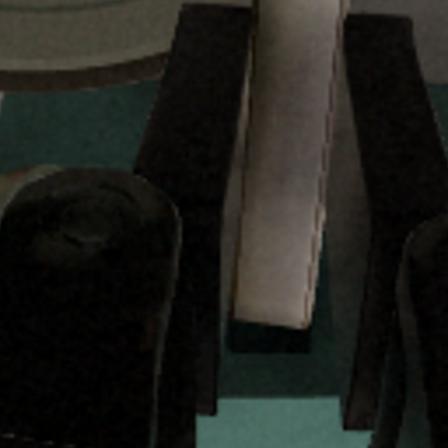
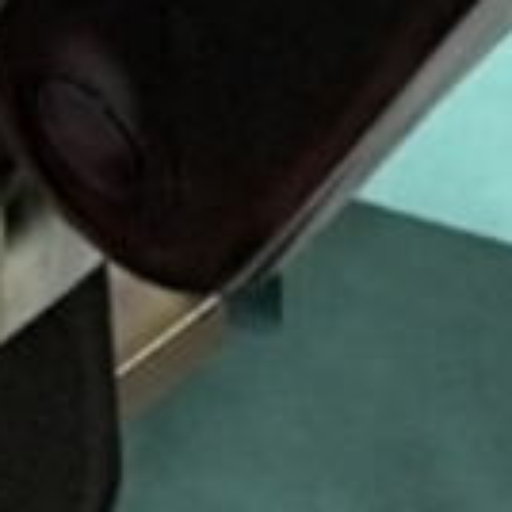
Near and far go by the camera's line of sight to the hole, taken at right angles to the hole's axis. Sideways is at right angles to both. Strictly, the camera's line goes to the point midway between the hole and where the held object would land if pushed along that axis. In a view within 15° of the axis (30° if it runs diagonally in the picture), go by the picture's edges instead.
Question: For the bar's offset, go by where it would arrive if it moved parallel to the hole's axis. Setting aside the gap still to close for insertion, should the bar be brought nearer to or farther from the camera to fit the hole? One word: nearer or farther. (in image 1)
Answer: farther
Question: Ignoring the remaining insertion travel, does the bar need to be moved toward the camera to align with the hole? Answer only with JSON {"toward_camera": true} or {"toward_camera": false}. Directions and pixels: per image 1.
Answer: {"toward_camera": false}
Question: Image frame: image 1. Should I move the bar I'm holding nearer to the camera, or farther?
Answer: I should move it farther.
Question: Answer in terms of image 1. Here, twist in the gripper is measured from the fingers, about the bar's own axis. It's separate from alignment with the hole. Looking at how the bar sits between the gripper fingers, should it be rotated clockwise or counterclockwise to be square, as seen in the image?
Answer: Counterclockwise
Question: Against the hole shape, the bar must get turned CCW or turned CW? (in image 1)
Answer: CCW
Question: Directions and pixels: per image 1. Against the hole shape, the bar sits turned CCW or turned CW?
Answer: CW
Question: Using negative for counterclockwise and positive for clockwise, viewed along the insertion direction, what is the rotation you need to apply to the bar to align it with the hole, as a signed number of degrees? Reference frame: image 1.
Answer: -11°
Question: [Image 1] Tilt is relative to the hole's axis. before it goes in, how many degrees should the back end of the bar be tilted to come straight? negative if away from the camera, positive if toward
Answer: +8°
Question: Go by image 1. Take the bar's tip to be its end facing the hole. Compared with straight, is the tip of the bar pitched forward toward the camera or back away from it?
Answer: The tip is pitched forward toward the camera.
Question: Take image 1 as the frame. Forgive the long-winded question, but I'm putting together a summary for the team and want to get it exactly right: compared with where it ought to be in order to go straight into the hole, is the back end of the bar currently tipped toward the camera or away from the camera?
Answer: Away
